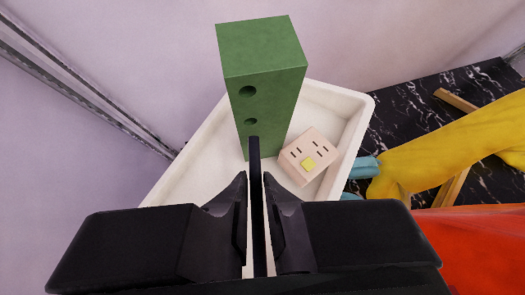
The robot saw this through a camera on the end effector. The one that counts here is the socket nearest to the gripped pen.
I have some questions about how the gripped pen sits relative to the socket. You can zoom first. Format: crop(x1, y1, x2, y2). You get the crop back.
crop(210, 90, 310, 190)
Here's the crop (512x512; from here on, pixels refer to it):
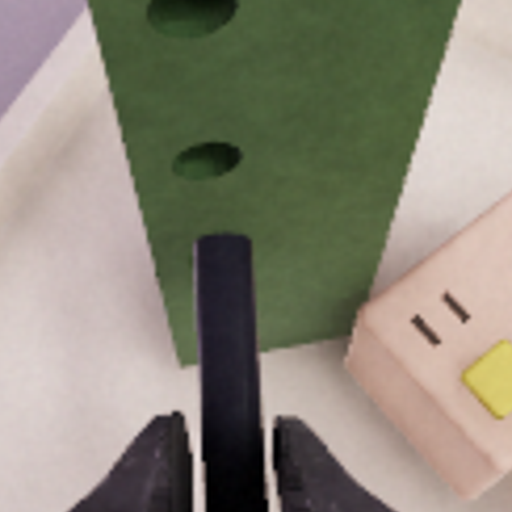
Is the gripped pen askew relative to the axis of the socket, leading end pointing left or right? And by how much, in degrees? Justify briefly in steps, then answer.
Leading end at (222, 243)
30 mm back along its center line: (231, 419)
If it were straight, that would be at (259, 412)
The difference has a component of 28.3 px left
At about 6.33 px/mm, that's 28.3 / 6.33 = 4.5 mm
Its back end leans asin(4.5 / 30) = 9° that way, so its leading end points right
Final answer: 9° right
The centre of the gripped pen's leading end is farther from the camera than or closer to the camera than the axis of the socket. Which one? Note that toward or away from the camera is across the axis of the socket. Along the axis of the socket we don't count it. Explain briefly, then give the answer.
Leading end at (222, 243), socket at (206, 161)
Gap along the axis ≈ 9.3 mm
Pushed straight in, it lands at (212, 194)
Its miss has a component of 33.5 px farther from the camera
Scale that way ≈ 2.92 px/mm
Offset = 33.5 / 2.92 = 11.5 mm
Final answer: farther
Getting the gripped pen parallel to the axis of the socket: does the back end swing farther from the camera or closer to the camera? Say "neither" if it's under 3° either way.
closer
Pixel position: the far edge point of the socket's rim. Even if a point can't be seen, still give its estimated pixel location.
(210, 178)
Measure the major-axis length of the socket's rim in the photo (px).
72
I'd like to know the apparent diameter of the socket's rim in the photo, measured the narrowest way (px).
36
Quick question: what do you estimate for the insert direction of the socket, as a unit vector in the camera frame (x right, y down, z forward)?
[-0.21, -0.91, 0.36]
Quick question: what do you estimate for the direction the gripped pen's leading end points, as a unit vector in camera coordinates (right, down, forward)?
[-0.06, -0.96, 0.29]
